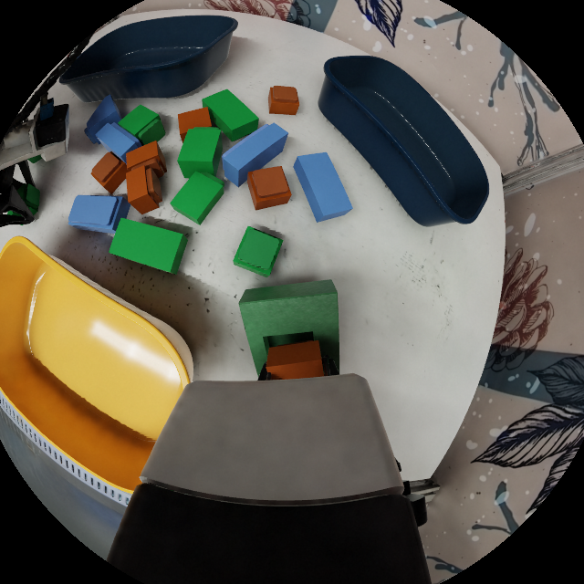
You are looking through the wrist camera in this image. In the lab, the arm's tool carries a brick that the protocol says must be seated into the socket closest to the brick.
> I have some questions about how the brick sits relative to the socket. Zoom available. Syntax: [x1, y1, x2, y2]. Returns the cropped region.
[240, 310, 360, 430]
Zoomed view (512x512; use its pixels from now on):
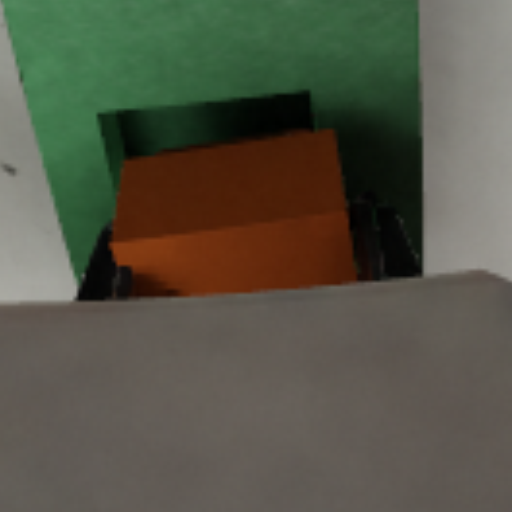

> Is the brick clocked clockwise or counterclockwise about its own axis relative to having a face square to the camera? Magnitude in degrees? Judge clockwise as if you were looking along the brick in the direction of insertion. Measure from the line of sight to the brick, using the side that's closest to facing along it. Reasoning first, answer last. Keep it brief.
Across its leading end, its midline runs from (164, 214) to (328, 191)
Square to the camera, that would run from (162, 204) to (328, 201)
So it's rolled about 9° counterclockwise
=> Counterclockwise, 9°

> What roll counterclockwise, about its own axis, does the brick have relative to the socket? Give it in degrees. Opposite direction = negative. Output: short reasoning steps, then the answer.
Across its leading end, its midline runs from (164, 214) to (328, 191)
Matched to the socket, that would run from (163, 210) to (328, 195)
So it's rolled about 4° counterclockwise
=> 4

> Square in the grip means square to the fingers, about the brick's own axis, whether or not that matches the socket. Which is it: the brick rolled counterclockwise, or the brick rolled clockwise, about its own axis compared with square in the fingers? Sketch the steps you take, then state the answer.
Across its leading end, its midline runs from (164, 214) to (328, 191)
Square in the fingers, that would run from (163, 209) to (328, 197)
So it's rolled about 5° counterclockwise
=> Counterclockwise

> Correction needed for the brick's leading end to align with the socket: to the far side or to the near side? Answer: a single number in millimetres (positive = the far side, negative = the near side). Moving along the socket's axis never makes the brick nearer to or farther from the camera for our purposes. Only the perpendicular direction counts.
-0.4

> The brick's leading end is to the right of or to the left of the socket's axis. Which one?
Right
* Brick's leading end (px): (245, 203)
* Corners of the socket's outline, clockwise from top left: (96, 112), (313, 90), (327, 254), (133, 272)
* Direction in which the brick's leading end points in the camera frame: [0.01, -0.39, 0.92]
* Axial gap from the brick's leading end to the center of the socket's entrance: 3.6 mm
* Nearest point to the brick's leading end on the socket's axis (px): (217, 202)
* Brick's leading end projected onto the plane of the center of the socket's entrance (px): (245, 190)
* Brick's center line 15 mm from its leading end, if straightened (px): (247, 266)
